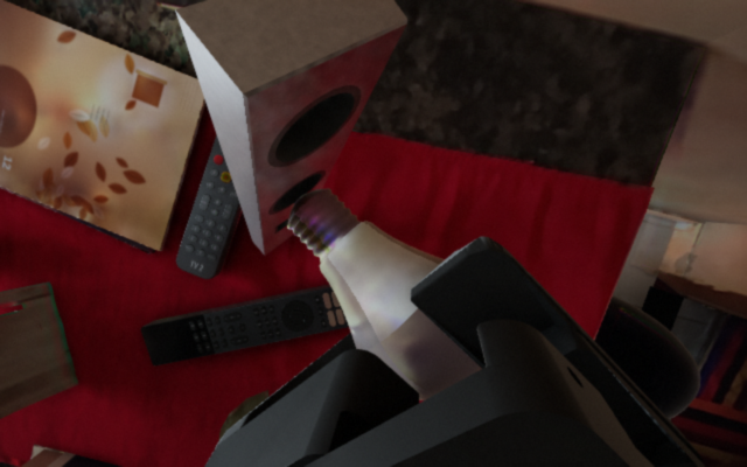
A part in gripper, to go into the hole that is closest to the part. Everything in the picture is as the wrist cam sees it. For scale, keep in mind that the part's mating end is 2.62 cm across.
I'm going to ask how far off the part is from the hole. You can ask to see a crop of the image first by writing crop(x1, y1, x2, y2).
crop(200, 160, 420, 380)
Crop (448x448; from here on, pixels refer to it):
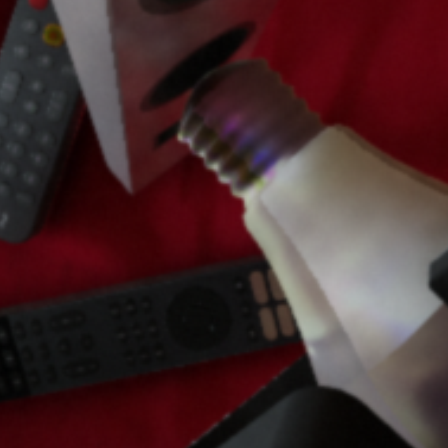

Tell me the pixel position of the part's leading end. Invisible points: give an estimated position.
(206, 81)

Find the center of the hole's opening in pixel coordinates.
(199, 67)

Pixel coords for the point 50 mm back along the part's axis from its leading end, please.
(360, 241)

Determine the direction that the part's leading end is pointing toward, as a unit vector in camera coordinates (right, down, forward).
[-0.70, -0.72, 0.03]

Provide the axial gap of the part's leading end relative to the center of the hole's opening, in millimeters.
4.3 mm

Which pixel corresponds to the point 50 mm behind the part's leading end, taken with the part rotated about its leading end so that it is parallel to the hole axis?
(344, 251)

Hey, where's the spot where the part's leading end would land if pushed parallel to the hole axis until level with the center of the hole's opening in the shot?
(193, 66)

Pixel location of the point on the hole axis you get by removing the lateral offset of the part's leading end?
(211, 81)

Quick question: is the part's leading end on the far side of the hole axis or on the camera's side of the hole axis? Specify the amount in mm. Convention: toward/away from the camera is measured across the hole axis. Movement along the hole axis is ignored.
Hard to tell from this view: probably between 14.0 mm to the camera's side and 2.0 mm to the camera's side. A closer look or another angle would help.

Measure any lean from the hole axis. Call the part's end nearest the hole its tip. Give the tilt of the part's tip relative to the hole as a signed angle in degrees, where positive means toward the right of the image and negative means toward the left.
-5°

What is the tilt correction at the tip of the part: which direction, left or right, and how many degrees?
Right, 5°

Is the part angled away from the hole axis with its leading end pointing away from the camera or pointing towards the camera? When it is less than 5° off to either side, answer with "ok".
away
